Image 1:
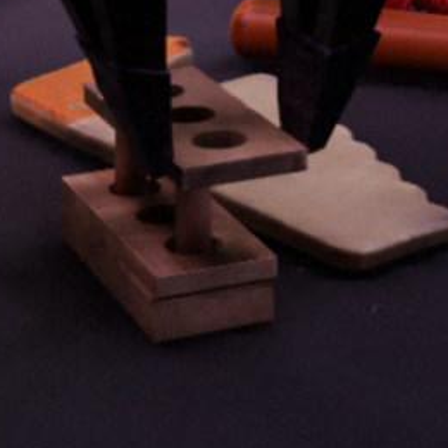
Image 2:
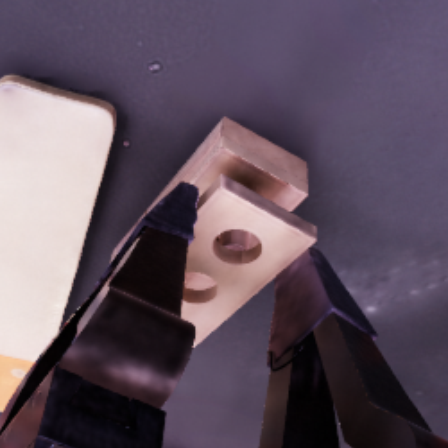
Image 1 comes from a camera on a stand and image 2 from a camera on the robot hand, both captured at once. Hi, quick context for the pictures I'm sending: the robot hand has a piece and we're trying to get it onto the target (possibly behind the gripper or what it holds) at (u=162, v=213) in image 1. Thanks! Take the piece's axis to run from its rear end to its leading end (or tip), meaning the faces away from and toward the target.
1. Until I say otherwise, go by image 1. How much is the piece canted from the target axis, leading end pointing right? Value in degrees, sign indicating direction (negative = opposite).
0
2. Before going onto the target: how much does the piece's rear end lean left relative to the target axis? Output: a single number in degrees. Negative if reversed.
0
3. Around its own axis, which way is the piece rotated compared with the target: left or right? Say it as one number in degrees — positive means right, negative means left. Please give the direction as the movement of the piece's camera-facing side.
-1
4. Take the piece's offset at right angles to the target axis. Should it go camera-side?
No.
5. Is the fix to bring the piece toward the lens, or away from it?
Away from the lens, 6.2 mm.
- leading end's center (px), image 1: [189, 134]
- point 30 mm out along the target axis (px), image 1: [158, 92]
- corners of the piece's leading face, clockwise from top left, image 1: [84, 103], [195, 86], [307, 170], [182, 191]
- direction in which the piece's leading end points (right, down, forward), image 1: [0.06, 0.92, 0.39]
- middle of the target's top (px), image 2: [197, 243]
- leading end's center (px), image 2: [194, 275]
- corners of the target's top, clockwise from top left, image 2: [221, 144], [309, 195], [179, 322], [102, 285]
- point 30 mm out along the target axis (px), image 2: [188, 319]
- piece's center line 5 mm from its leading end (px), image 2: [192, 288]
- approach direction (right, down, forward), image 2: [0.12, -0.68, 0.72]
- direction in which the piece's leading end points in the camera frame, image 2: [0.13, -0.69, 0.71]
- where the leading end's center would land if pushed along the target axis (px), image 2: [200, 221]
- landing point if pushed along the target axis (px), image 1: [191, 222]
